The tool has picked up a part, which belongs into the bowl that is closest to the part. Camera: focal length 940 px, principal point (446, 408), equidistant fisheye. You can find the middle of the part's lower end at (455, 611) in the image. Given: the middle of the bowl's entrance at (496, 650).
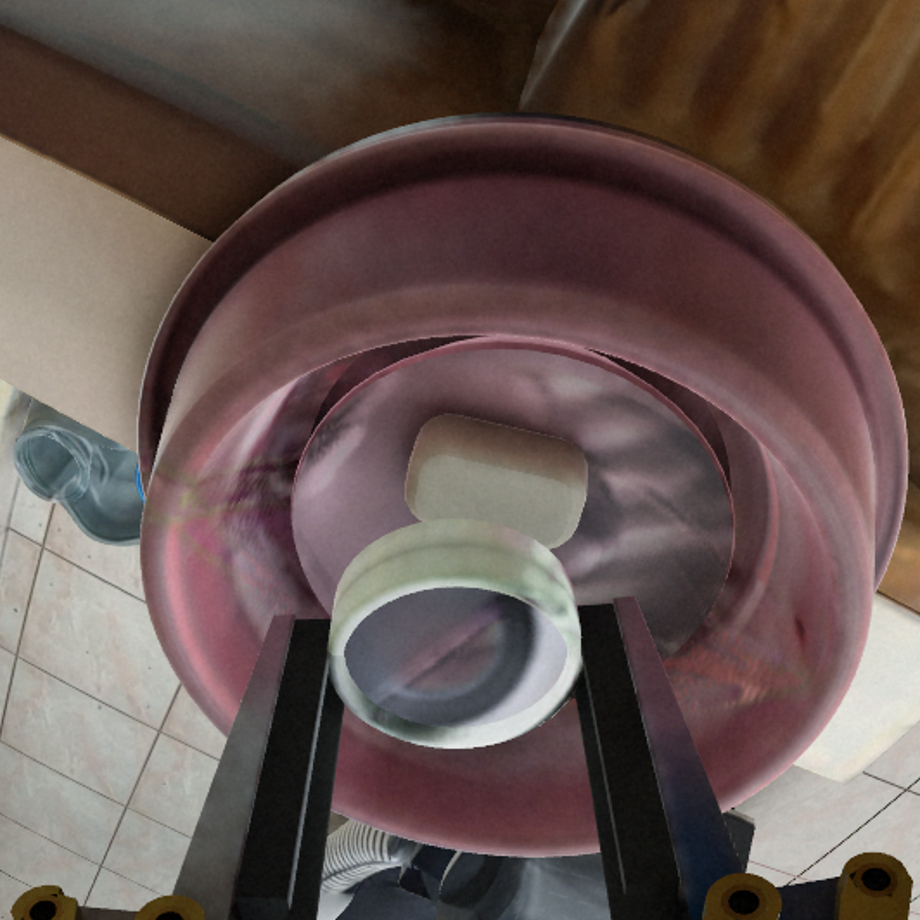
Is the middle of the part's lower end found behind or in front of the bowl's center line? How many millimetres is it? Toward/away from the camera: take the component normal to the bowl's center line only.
18 mm in front
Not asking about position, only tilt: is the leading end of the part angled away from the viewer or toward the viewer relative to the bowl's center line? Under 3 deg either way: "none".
none
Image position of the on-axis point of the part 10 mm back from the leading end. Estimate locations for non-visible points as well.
(455, 646)
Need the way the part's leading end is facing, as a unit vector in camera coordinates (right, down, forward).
[0.00, -0.51, 0.86]
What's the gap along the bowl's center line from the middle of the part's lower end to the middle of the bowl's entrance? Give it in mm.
10 mm
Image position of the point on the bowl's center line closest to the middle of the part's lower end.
(492, 681)
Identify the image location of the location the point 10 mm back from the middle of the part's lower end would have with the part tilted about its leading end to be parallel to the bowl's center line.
(448, 644)
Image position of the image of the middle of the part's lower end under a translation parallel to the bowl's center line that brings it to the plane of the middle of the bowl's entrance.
(461, 581)
